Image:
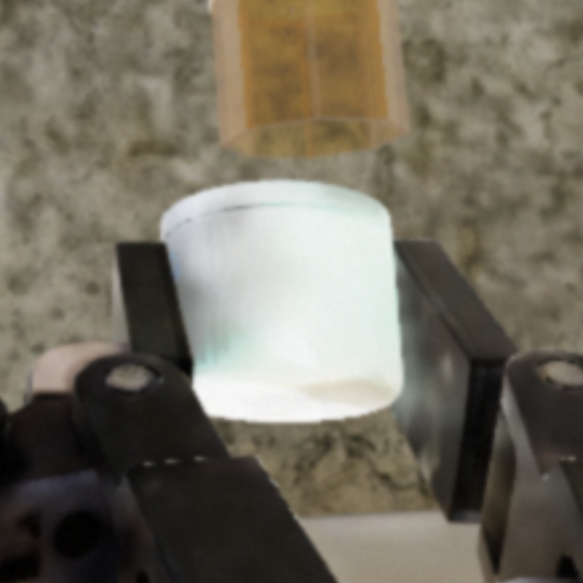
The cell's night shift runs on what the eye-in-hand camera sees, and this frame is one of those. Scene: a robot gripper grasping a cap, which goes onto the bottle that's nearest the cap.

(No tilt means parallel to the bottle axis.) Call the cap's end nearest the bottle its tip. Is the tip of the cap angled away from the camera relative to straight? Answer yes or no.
yes
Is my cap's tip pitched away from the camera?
Yes.
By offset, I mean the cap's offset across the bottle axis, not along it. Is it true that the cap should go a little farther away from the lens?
Yes
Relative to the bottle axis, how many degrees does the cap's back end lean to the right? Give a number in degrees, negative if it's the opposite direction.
-2.5
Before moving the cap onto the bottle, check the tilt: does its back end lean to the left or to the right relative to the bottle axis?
Left
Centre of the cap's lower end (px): [273, 224]
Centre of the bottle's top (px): [313, 140]
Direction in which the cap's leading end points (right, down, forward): [0.05, -0.91, 0.42]
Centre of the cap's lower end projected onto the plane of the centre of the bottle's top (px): [266, 138]
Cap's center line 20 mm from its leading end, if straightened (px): [284, 368]
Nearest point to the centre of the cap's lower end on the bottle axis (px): [321, 225]
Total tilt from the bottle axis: 14.0 degrees
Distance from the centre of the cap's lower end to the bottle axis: 8 mm
